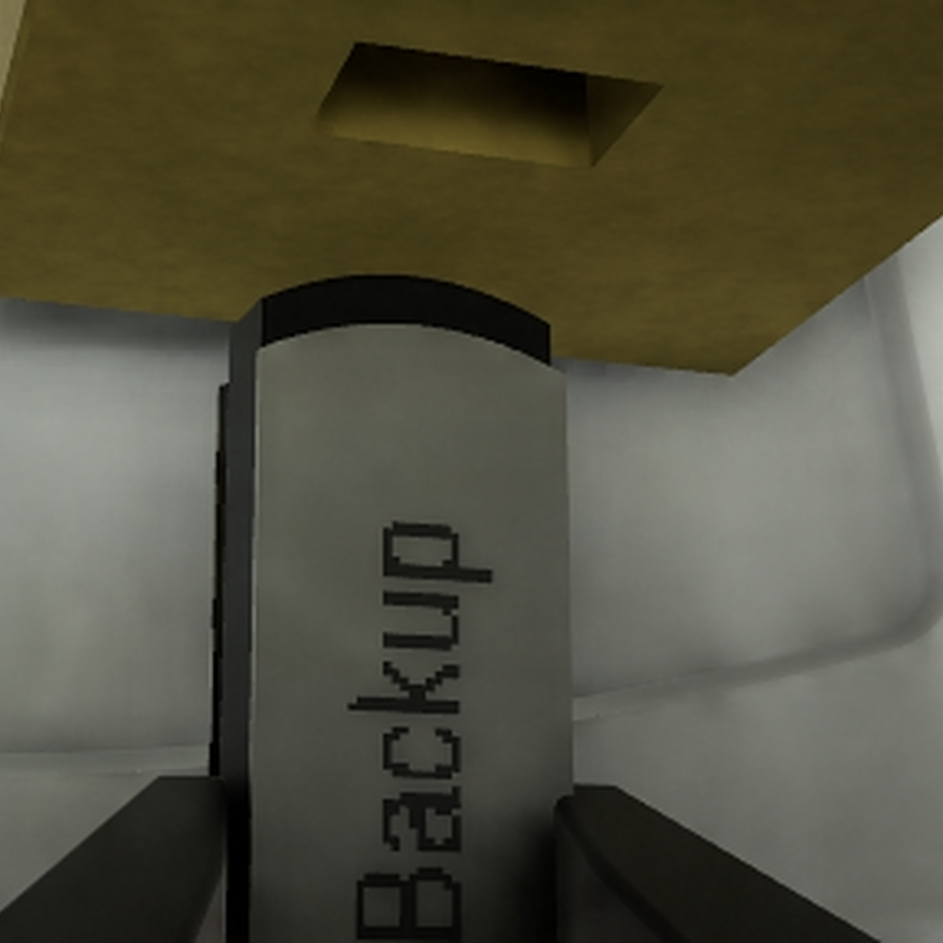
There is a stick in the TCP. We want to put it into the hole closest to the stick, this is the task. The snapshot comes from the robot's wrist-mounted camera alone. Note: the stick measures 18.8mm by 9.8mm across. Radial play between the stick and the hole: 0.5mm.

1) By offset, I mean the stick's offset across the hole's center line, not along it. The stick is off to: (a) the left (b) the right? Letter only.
a
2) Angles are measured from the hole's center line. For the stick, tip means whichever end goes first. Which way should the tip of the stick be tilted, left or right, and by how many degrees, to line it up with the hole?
Left, 2 degrees
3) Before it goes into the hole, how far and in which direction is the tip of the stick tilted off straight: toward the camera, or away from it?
8° toward the camera
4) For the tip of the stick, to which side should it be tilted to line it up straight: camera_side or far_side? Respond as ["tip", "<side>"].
["tip", "far_side"]
